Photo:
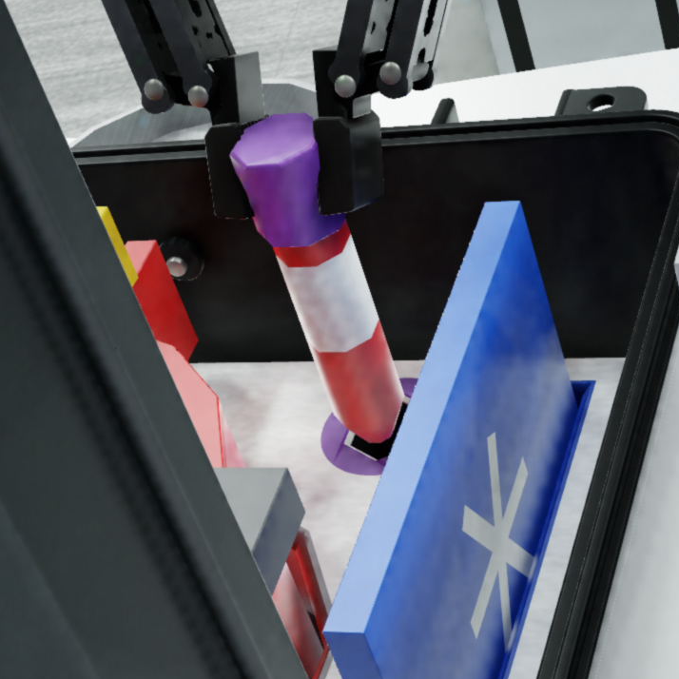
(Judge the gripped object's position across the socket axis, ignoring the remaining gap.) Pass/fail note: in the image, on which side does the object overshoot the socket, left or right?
Left
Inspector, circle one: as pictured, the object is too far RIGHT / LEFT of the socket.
Left
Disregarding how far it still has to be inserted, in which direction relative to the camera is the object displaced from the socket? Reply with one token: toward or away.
toward
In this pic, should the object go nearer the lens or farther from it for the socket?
Farther
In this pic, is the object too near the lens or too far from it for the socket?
Too near
